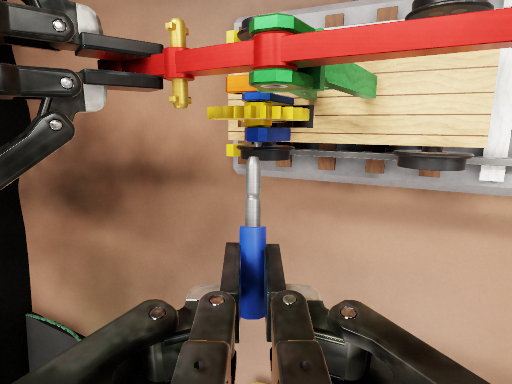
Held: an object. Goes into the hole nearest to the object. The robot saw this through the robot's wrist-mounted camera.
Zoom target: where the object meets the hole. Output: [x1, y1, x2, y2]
[140, 60, 330, 250]
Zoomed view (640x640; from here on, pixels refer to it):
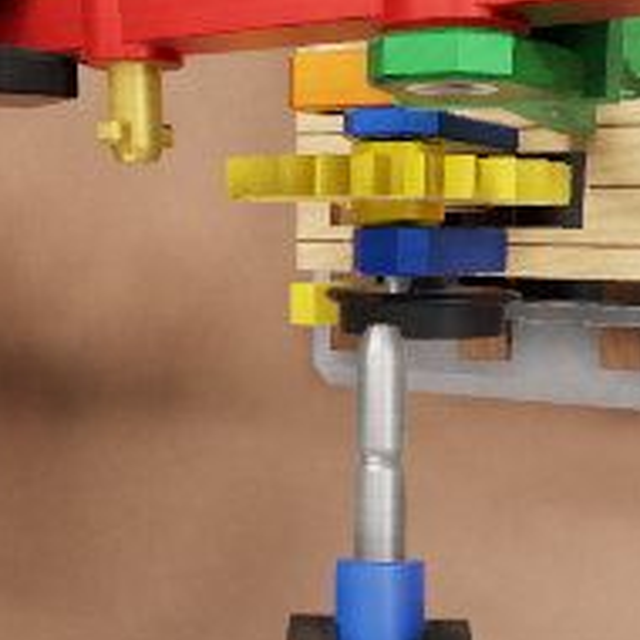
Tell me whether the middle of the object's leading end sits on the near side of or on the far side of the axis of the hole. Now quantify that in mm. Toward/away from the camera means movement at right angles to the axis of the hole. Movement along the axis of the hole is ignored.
Can't tell exactly from this view: somewhere between 11.0 mm to the near side and 4.0 mm to the far side. I'd look again from closer, or from another side.
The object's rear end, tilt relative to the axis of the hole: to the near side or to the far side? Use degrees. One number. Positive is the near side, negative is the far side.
11.8
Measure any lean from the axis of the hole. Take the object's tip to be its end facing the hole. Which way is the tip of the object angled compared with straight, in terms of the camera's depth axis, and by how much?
Away from the camera, 11.8°
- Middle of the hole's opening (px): [451, 88]
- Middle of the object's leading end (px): [382, 327]
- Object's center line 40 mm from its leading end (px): [379, 624]
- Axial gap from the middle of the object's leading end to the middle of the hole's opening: 31.1 mm
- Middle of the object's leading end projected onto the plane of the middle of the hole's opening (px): [384, 87]
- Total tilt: 11.8°
